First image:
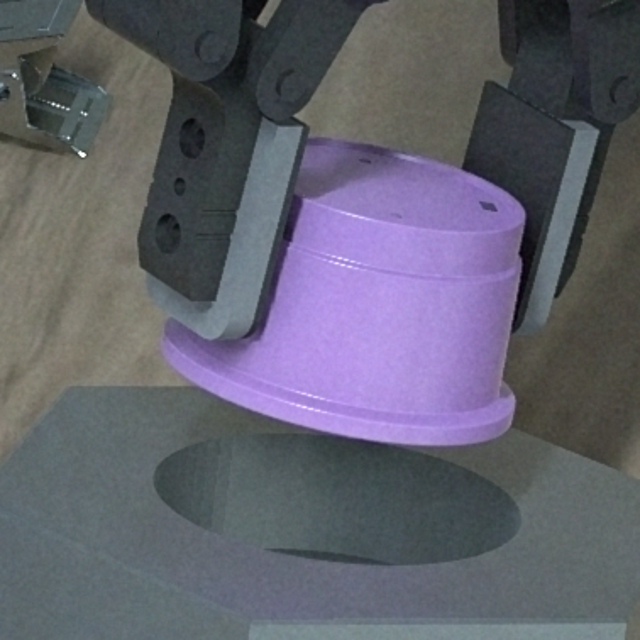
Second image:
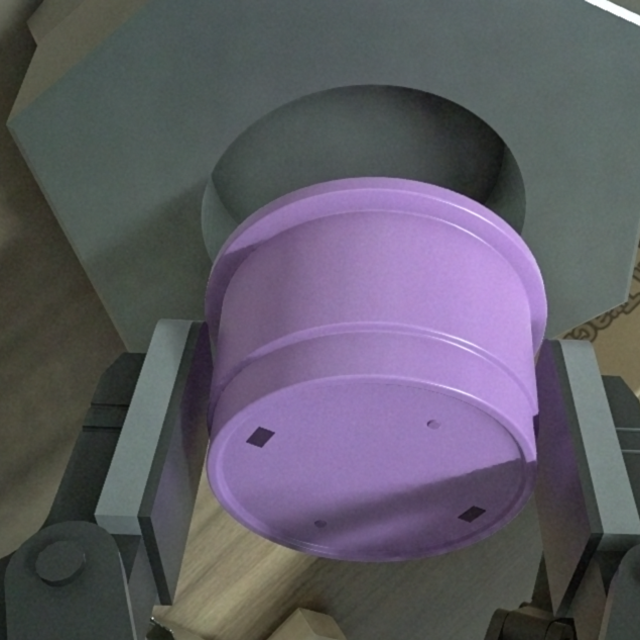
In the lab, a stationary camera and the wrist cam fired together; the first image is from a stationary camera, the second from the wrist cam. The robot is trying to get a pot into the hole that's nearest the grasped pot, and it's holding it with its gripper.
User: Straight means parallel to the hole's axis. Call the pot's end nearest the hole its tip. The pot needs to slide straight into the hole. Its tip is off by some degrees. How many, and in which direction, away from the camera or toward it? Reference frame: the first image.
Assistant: 2.7 degrees, toward the camera.
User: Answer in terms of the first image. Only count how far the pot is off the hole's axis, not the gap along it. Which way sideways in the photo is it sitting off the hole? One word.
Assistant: left
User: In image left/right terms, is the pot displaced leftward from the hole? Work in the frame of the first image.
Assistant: Yes
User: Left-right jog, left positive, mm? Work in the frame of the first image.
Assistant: -2.5 mm
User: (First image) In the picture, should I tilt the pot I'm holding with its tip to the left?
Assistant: No
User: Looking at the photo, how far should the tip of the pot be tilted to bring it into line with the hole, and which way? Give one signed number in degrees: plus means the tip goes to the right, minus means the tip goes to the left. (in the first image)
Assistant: 5.7°
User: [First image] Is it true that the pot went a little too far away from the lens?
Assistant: Yes
